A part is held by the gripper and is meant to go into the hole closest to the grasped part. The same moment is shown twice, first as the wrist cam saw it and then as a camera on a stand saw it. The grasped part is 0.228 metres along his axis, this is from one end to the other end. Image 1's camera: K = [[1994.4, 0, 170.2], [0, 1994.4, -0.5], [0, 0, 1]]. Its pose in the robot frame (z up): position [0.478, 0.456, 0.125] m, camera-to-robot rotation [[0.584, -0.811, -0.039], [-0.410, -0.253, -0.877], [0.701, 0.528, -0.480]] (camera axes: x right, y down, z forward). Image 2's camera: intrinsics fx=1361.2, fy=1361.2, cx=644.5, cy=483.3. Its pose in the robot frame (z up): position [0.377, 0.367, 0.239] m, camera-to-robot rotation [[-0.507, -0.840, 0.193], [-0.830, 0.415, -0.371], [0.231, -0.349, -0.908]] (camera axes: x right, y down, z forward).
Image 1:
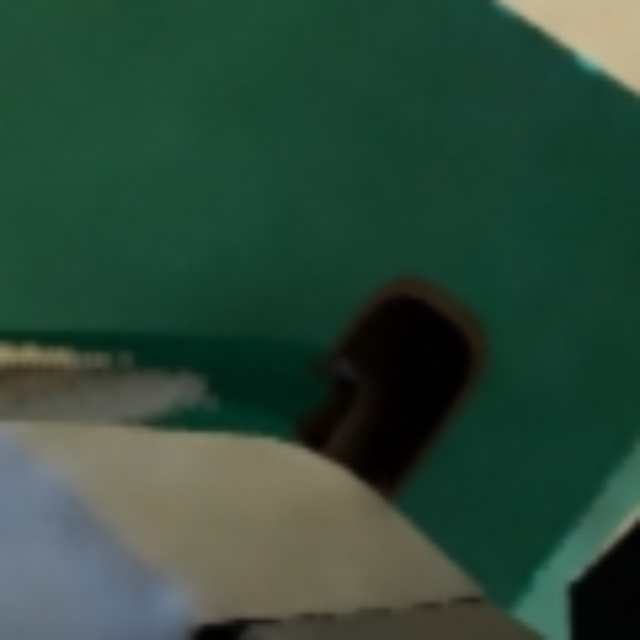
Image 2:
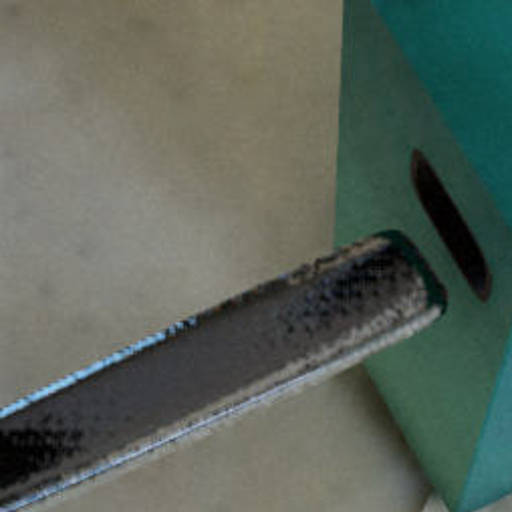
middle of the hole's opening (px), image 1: (369, 413)
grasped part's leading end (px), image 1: (302, 431)
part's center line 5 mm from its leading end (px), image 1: (277, 432)
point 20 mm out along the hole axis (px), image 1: (275, 393)
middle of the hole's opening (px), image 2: (450, 226)
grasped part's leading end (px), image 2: (428, 267)
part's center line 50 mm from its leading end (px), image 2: (72, 435)
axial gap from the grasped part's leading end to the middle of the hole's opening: 4.9 mm
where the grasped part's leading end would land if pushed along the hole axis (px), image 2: (461, 254)
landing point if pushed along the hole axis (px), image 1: (325, 435)
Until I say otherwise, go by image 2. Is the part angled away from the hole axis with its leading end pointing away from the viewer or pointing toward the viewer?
away
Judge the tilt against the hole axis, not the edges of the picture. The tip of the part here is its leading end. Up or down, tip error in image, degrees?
Up 3.1°
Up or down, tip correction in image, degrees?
Down 3.1°
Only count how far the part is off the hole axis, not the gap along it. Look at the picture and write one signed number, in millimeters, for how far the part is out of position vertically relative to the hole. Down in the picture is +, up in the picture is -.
+4.0 mm
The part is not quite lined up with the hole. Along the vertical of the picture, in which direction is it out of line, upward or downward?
Downward
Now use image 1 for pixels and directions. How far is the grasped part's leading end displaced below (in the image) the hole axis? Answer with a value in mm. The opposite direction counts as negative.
+2.3
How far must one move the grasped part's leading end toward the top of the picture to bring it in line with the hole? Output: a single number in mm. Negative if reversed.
+2.3
